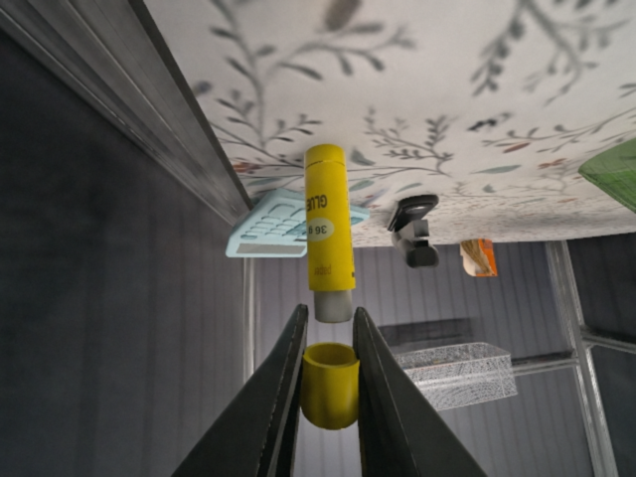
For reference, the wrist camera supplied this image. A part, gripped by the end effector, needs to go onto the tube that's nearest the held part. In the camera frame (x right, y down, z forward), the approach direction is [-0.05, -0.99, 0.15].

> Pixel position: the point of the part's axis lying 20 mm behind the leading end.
(330, 401)
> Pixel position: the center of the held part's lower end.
(331, 353)
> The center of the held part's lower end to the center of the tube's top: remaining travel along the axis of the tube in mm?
11.8 mm
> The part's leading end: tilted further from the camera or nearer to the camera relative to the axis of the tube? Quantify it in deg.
nearer, 2 degrees
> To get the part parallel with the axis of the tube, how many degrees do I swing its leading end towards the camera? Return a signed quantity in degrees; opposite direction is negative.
-2
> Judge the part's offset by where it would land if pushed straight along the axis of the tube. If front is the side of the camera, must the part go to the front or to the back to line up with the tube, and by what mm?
To the back, 12.5 mm.
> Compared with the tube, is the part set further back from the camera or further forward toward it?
Further forward
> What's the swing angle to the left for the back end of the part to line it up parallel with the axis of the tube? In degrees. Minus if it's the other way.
-4
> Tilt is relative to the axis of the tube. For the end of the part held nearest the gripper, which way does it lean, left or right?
left
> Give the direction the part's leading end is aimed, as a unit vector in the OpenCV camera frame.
[0.02, -0.99, 0.11]
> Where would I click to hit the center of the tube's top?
(333, 318)
